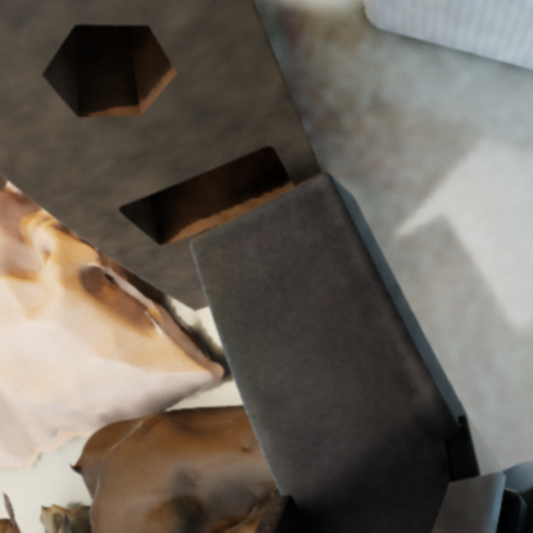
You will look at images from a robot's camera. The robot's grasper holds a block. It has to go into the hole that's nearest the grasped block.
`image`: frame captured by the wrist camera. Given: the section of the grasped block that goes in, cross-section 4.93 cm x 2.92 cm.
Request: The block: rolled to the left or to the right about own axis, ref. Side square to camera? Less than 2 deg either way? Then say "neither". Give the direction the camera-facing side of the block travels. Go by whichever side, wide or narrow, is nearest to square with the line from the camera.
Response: Left

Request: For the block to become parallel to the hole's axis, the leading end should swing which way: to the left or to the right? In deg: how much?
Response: Right, 1 deg

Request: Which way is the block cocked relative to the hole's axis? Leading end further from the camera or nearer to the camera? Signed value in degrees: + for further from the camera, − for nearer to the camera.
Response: -6

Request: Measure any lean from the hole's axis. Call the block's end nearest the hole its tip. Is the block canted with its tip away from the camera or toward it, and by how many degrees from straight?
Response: Tip toward the camera, 6°

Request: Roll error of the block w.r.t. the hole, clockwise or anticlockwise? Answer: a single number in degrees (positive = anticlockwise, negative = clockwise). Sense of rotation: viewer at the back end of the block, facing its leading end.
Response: +11

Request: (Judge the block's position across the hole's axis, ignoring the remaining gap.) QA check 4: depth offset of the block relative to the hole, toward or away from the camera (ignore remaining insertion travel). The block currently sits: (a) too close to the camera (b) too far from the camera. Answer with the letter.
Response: b

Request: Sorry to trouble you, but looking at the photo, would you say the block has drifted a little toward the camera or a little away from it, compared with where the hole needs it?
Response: away

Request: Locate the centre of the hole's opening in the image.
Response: x=210, y=201

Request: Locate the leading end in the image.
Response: x=272, y=216

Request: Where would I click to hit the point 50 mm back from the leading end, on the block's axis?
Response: x=334, y=361

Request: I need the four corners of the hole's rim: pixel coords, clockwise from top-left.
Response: x=115, y=208, x=272, y=143, x=297, y=191, x=161, y=246

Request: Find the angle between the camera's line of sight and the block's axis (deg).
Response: 67 deg

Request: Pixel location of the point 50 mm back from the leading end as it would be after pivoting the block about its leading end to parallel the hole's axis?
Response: x=331, y=360

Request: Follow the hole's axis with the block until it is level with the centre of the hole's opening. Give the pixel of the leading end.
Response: x=266, y=198
